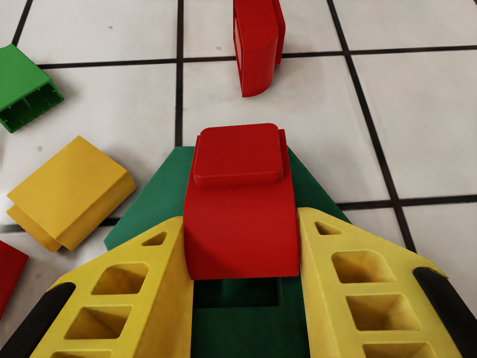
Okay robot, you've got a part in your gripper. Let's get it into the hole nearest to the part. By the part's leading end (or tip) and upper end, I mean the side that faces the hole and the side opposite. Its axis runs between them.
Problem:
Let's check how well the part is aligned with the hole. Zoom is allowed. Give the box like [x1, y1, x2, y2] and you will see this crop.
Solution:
[90, 88, 360, 358]
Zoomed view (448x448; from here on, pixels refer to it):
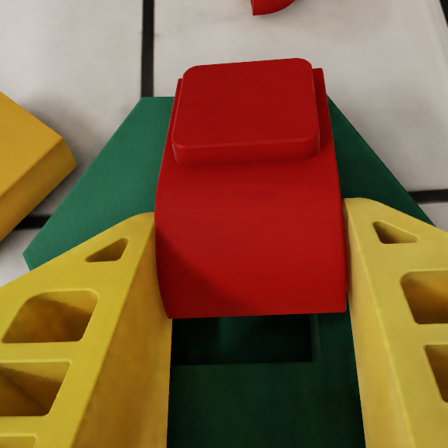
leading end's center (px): [256, 214]
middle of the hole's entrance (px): [237, 247]
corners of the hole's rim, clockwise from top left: [168, 153], [302, 150], [321, 361], [158, 366]
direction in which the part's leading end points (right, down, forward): [0.10, 0.75, 0.65]
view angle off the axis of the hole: 19°
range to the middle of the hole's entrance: 12.8 cm
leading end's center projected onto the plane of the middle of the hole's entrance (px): [255, 234]
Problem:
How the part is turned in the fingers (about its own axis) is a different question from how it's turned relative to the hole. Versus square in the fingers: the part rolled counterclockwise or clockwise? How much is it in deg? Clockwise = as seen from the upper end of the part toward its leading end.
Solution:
0°
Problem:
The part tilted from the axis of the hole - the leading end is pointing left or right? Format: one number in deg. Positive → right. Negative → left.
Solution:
+7
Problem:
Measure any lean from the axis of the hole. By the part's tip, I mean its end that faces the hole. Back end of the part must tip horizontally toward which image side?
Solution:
Right
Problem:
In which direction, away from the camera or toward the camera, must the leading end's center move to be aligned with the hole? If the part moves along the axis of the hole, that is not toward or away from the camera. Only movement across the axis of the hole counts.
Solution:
toward
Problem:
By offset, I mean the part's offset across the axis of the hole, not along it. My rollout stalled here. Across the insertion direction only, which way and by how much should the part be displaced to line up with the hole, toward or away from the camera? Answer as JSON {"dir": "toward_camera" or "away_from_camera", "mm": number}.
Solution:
{"dir": "toward_camera", "mm": 3.3}
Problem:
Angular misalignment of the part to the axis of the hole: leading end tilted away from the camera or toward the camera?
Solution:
toward
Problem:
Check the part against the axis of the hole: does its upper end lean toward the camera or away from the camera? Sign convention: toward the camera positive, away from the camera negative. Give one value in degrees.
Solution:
-20
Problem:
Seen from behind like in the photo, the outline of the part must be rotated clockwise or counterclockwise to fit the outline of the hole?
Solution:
counterclockwise
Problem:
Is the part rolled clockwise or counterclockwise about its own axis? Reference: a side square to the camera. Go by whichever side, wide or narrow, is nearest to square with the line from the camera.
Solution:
clockwise
